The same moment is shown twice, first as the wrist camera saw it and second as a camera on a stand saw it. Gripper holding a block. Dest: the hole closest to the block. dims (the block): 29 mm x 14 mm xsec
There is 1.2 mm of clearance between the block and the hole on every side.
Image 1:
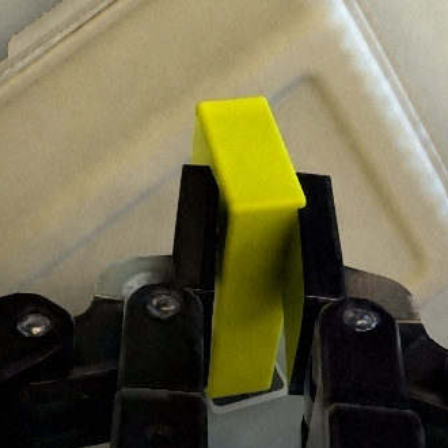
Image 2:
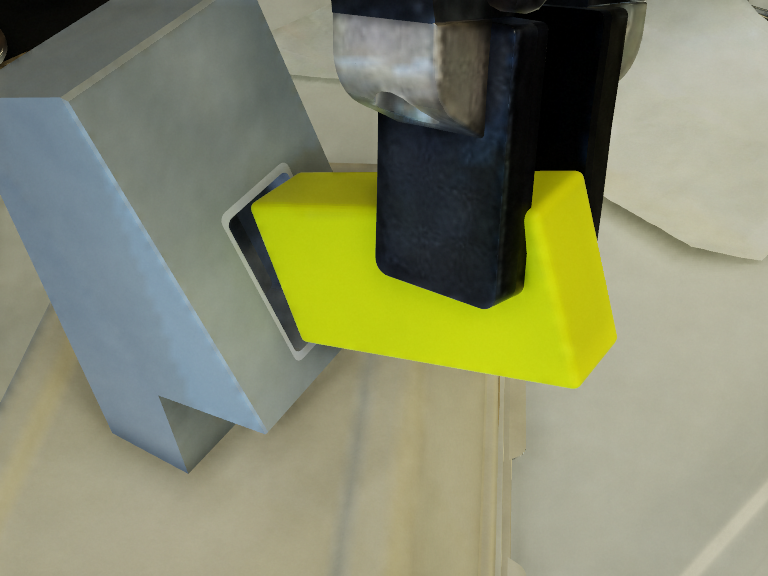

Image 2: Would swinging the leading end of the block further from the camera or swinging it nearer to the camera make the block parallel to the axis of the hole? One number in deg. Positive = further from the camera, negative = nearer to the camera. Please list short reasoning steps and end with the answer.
If it were straight, the block would be seen about 44° from end-on
It's seen about 43° from end-on
Its back end leans 44 - 43 = 1° nearer to the camera, so its leading end points further from the camera
Answer: -1

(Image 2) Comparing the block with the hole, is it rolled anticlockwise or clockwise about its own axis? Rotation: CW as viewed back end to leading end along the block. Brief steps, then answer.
Across its leading end, its midline runs from (273, 187) to (324, 323)
Matched to the hole, that would run from (265, 193) to (331, 316)
So it's rolled about 9° clockwise
Answer: Clockwise

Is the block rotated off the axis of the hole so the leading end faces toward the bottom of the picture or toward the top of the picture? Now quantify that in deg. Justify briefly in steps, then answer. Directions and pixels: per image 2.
Leading end at (300, 257)
50 mm back along its center line: (531, 278)
If it were straight, that would be at (532, 296)
The difference has a component of 18.0 px toward the top of the picture
At about 6.76 px/mm, that's 18.0 / 6.76 = 2.7 mm
Its back end leans asin(2.7 / 50) = 3° that way, so its leading end points toward the bottom of the picture
Answer: 3° down

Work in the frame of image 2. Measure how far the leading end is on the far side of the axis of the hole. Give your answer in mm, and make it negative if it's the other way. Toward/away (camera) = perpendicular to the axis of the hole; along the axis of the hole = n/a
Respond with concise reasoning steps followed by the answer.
Image 2: leading end at (300, 257), hole at (291, 264)
Image 1: leading end at (223, 341), hole at (223, 342)
Let g be the gap along the axis, d the offset away from image 2's camera, and s the offset downward in image 2
s ≈ -1.5 mm
In image 2 it looks 1.3 mm out along the axis: 0.69 g + 0.72 d = 1.3
In image 1 it looks 0.0 mm across the axis (right is positive): -0.95 d + 0.3 s = 0.0
Solving: g = 2.4 mm, d = -0.5 mm
Answer: -0.5

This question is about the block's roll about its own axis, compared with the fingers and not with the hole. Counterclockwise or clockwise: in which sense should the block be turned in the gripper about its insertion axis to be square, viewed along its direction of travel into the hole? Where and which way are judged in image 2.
Clockwise

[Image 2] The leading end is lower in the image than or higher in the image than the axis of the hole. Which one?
Higher

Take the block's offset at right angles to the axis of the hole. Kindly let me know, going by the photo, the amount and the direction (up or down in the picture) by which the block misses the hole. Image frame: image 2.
Up, 1.5 mm
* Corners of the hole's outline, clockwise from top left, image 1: (165, 300), (230, 284), (286, 387), (215, 408)
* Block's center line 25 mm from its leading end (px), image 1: (233, 267)
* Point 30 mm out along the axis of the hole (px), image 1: (235, 247)
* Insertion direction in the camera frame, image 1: [-0.07, 0.76, 0.65]
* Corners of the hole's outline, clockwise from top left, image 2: (226, 222), (285, 169), (347, 299), (297, 354)
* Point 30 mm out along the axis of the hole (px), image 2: (416, 286)
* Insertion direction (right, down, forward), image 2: [-0.75, -0.14, 0.65]
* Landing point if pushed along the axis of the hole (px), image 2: (291, 256)
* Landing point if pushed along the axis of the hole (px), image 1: (222, 347)

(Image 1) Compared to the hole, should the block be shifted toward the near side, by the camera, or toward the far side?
Toward the far side, 1.5 mm.

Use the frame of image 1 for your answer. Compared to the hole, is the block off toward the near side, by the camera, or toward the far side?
Toward the near side, 1.5 mm.

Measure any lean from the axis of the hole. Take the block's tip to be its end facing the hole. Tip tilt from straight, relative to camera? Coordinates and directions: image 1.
3° away from the camera.
